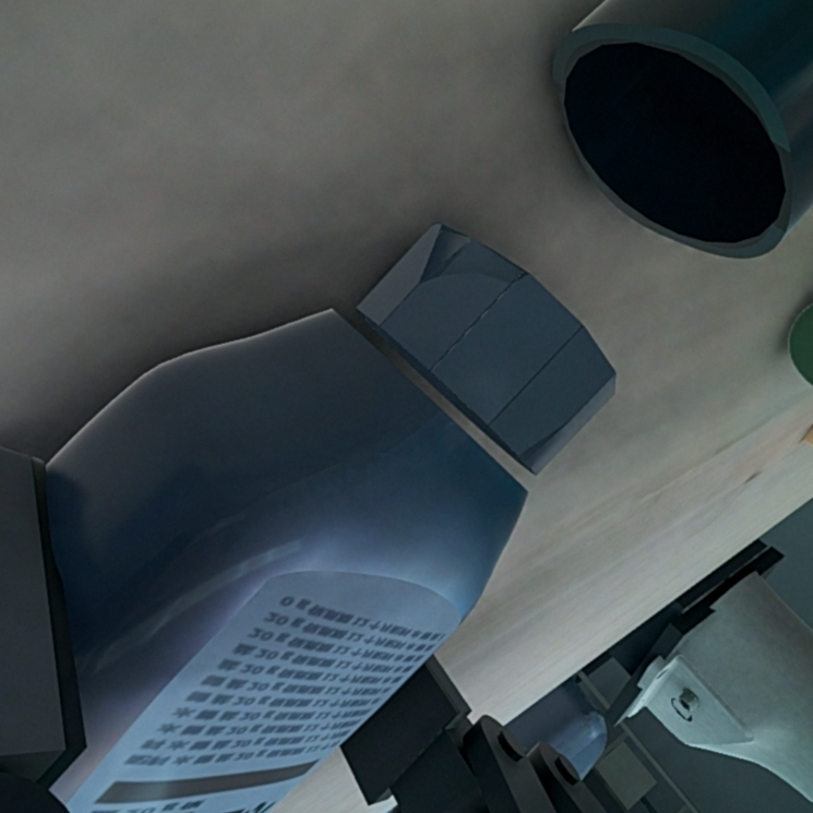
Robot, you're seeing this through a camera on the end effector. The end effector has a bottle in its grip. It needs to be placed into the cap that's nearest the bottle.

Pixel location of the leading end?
(518, 311)
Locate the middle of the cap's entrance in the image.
(660, 155)
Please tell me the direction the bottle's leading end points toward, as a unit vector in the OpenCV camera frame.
[0.68, -0.73, -0.03]
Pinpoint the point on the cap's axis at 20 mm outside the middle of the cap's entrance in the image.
(560, 262)
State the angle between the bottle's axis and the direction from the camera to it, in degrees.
76.0°
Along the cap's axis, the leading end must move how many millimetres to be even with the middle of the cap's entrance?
28.9 mm
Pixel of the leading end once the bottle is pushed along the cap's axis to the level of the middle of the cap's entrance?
(662, 157)
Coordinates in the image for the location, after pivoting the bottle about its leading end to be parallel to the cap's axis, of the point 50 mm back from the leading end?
(293, 552)
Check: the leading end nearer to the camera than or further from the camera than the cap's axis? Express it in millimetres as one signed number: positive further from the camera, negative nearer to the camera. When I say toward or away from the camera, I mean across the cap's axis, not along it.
0.3
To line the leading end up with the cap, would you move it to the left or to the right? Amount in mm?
left, 0.4 mm
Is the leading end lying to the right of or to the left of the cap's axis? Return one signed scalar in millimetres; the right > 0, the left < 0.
0.4
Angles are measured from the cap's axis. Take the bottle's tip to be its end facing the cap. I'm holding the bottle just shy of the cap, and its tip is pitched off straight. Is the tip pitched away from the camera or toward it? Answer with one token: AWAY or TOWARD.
AWAY
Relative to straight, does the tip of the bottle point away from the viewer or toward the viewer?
away
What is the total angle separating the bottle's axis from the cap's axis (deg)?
3.6°
